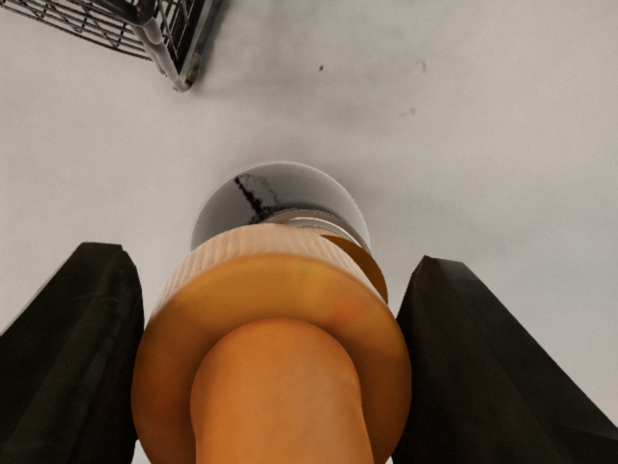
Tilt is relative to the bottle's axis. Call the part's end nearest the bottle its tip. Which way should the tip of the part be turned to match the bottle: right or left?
Left
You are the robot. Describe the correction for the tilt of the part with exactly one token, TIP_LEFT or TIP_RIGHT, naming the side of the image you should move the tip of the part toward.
TIP_LEFT
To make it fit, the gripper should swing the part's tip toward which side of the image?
Left
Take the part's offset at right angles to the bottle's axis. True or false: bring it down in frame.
True
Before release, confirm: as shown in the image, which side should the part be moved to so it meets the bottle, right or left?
Right
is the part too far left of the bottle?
yes
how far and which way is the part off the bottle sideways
11 mm left
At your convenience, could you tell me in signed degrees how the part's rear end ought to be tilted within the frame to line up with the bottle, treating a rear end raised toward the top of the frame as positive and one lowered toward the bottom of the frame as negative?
+2°
